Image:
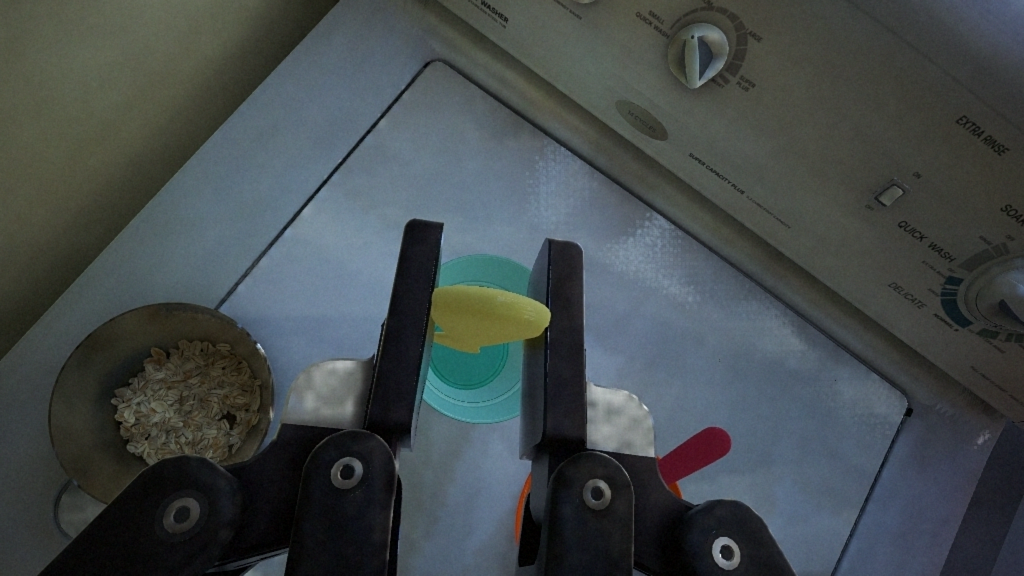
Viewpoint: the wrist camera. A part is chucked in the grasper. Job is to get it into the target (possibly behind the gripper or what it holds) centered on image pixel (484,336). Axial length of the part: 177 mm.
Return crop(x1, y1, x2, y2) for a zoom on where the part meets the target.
crop(280, 180, 630, 530)
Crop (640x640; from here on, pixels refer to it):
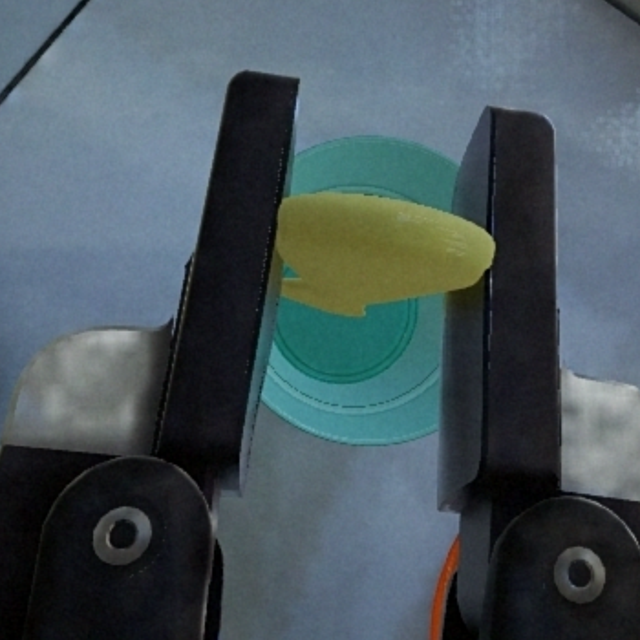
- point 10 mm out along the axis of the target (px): (377, 284)
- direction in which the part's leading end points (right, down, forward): [-0.13, 0.16, 0.98]

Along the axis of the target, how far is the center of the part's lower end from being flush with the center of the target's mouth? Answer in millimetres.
Can't tell exactly from nearly end-on: roughly 0 to 12 mm. A side view would settle it.

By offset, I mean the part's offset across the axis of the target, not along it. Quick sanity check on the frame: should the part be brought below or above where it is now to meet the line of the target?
Above

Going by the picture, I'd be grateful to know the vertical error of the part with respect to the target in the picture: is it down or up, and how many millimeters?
Down, 7.6 mm
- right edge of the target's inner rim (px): (520, 288)
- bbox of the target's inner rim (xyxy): [221, 141, 519, 440]

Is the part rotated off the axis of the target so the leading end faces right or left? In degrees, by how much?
0.8 degrees right
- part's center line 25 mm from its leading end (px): (346, 309)
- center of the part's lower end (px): (341, 313)
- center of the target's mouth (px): (373, 286)

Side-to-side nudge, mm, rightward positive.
9.1 mm

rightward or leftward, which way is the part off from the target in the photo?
leftward
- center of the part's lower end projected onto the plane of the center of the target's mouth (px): (340, 314)
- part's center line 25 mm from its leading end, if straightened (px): (347, 309)
